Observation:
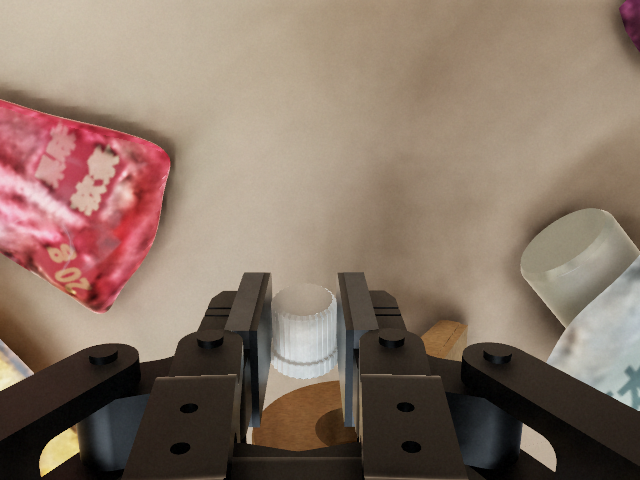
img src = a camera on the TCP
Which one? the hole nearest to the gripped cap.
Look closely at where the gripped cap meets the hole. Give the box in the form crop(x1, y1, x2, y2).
crop(170, 180, 470, 480)
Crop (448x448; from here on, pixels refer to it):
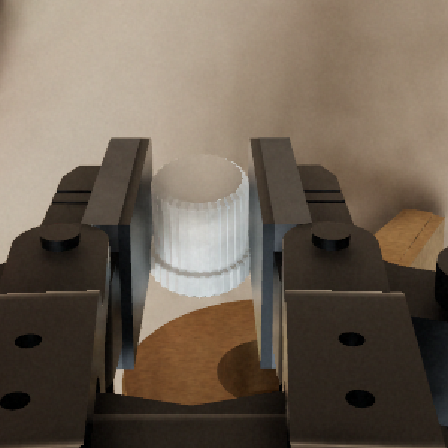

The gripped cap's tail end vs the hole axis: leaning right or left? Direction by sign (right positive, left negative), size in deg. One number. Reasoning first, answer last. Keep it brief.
Leading end at (201, 264)
10 mm back along its center line: (201, 217)
If it were straight, that would be at (200, 210)
The difference has a component of 1.0 px right
At about 5.93 px/mm, that's 1.0 / 5.93 = 0.2 mm
Its tail end leans asin(0.2 / 10) = 1° that way, so its leading end points left
Answer: 1

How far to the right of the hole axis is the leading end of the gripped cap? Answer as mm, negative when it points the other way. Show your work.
Leading end at (201, 264), hole at (279, 370)
Gap along the axis ≈ 19.1 mm
Pushed straight in, it lands at (202, 363)
Its miss has a component of 76.5 px left
Scale that way ≈ 5.67 px/mm
Offset = 76.5 / 5.67 = 13.5 mm
Answer: -13.5

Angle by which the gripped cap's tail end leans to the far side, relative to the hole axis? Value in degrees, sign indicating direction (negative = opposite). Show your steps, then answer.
If it were straight, the gripped cap would be seen about 65° from end-on
It's seen about 51° from end-on
Its tail end leans 65 - 51 = 14° to the near side, so its leading end points to the far side
Answer: -14

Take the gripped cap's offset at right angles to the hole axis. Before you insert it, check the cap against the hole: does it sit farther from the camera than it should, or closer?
Farther

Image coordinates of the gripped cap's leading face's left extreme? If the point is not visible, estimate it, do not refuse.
(148, 263)

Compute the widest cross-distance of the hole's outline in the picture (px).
125 px

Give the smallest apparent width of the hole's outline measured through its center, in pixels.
69 px

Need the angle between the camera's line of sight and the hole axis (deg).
58°

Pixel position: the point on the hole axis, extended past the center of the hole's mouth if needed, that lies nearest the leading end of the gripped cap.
(280, 270)
